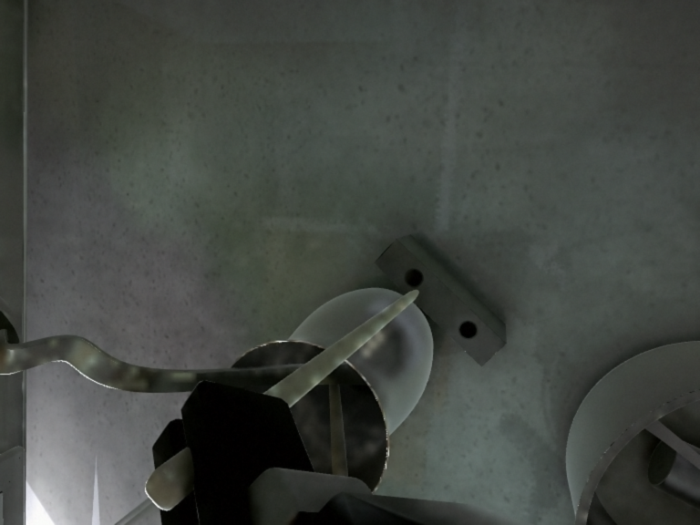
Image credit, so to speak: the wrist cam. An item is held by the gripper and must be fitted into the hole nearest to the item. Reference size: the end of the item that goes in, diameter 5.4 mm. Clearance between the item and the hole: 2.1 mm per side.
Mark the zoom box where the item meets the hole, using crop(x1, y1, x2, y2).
crop(360, 240, 460, 340)
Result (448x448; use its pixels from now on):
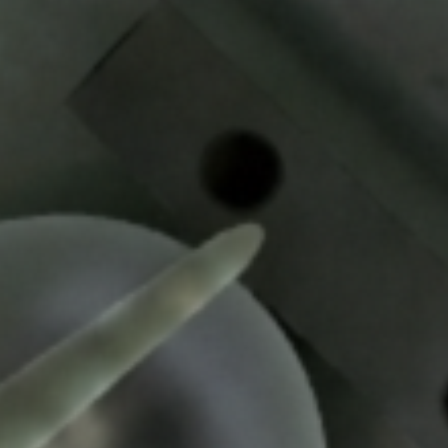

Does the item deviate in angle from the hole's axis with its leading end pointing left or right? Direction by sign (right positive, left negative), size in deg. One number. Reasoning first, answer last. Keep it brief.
Leading end at [255, 232]
50 mm back along its center line: [172, 297]
If it were straight, that would be at [185, 303]
The difference has a component of 13.4 px left
At about 9.13 px/mm, that's 13.4 / 9.13 = 1.5 mm
Its back end leans asin(1.5 / 50) = 2° that way, so its leading end points right
Answer: 2

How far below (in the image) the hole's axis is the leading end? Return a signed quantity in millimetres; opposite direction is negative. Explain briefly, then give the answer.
Leading end at [255, 232], hole at [240, 171]
Gap along the axis ≈ 9.5 mm
Pushed straight in, it lands at [265, 221]
Its miss has a component of 49.3 px down in the image
Scale that way ≈ 7.47 px/mm
Offset = 49.3 / 7.47 = 6.6 mm
Answer: 6.6

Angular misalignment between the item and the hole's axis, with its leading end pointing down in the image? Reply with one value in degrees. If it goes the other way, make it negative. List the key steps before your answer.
Leading end at [255, 232]
50 mm back along its center line: [172, 297]
If it were straight, that would be at [185, 303]
The difference has a component of 5.6 px up in the image
At about 9.1 px/mm, that's 5.6 / 9.1 = 0.6 mm
Its back end leans asin(0.6 / 50) = 1° that way, so its leading end points down in the image
Answer: 1

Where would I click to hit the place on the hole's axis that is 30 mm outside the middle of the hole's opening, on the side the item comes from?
[201, 203]

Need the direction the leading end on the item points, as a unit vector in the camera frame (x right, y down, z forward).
[0.30, -0.09, 0.95]

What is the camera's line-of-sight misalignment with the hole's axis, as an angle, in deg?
12°

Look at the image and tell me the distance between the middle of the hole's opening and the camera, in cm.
31.3 cm

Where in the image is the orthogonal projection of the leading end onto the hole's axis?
[229, 181]
